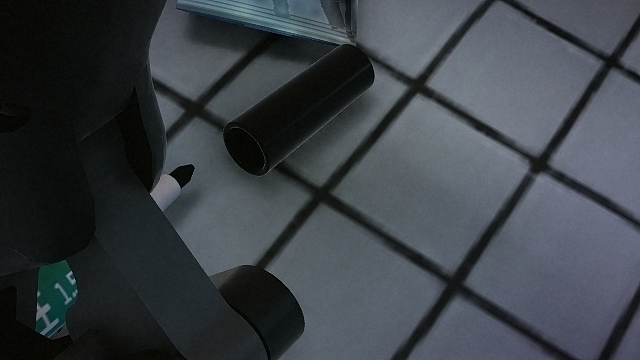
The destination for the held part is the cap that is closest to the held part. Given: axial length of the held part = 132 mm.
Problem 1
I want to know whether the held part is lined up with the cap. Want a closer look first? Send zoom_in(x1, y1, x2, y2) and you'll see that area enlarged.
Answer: zoom_in(130, 40, 320, 230)
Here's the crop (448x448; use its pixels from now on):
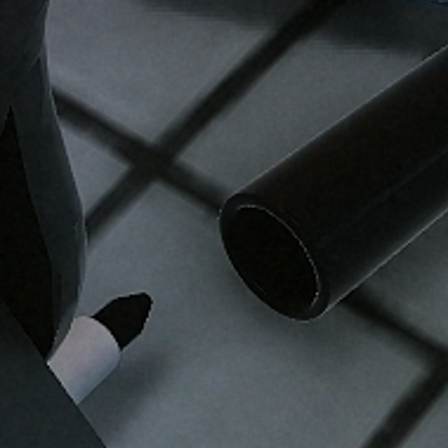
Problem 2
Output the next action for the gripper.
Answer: Swing the held part's tail end 3.4 degrees toward the top of the picture and 2.6 degrees further from the camera, pivoting on its leading end. Move the held part 4.3 mm toward the bottom of the picture. Then slide it straight in.
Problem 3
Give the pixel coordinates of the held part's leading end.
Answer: [146, 299]
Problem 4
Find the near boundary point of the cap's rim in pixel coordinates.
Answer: [296, 240]
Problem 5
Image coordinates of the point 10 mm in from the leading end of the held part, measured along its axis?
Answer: [78, 357]
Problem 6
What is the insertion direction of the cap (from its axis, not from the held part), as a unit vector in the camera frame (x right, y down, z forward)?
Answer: [0.65, -0.53, 0.55]
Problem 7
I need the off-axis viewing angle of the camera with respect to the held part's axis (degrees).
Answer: 58.9
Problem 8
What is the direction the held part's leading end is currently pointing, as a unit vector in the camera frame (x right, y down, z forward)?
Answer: [0.59, -0.57, 0.58]
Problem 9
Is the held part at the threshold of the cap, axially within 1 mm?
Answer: no
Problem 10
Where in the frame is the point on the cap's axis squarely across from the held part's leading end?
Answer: [179, 329]
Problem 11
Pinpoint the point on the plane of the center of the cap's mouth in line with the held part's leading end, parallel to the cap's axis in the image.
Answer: [238, 230]
